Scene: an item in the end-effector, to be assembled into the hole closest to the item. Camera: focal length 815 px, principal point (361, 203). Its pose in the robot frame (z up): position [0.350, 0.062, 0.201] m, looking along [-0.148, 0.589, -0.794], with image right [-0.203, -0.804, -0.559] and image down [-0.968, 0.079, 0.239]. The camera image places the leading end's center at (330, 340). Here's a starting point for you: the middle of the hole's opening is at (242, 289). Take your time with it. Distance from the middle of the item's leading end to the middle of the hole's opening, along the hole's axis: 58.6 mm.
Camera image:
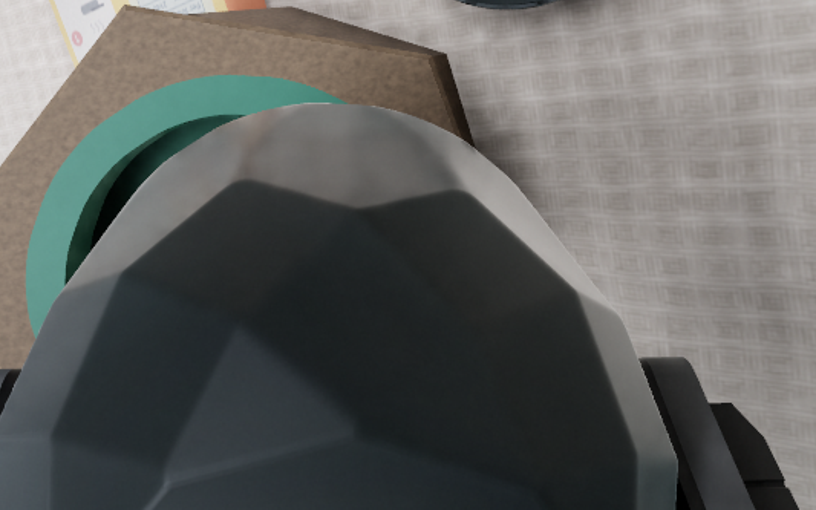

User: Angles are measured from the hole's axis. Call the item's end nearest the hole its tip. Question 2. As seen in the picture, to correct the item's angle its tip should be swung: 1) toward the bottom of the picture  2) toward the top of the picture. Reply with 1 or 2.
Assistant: 1
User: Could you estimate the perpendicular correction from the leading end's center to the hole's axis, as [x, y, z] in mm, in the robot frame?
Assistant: [-2.3, 15.7, 12.2]
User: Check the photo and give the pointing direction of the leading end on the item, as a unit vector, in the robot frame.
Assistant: [0.12, 0.59, -0.80]
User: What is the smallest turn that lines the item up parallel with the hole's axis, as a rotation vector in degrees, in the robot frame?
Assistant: [2, 6, 4]
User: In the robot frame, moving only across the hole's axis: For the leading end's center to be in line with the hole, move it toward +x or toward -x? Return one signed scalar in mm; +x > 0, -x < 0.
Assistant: -2.3
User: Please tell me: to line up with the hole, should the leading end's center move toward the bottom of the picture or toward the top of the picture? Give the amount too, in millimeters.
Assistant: 6.3 mm down
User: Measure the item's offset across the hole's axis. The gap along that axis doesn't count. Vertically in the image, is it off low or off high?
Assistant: High
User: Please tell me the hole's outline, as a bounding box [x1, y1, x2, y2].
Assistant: [66, 114, 415, 453]
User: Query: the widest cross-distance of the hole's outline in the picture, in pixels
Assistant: 351
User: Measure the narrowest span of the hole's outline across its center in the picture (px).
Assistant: 338
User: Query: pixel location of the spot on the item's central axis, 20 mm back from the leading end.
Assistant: (332, 404)
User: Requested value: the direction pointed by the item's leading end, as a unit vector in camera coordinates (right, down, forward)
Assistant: [-0.05, -0.26, 0.96]
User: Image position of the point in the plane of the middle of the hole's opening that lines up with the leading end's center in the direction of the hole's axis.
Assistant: (326, 261)
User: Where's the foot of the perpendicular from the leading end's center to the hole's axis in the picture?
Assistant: (208, 381)
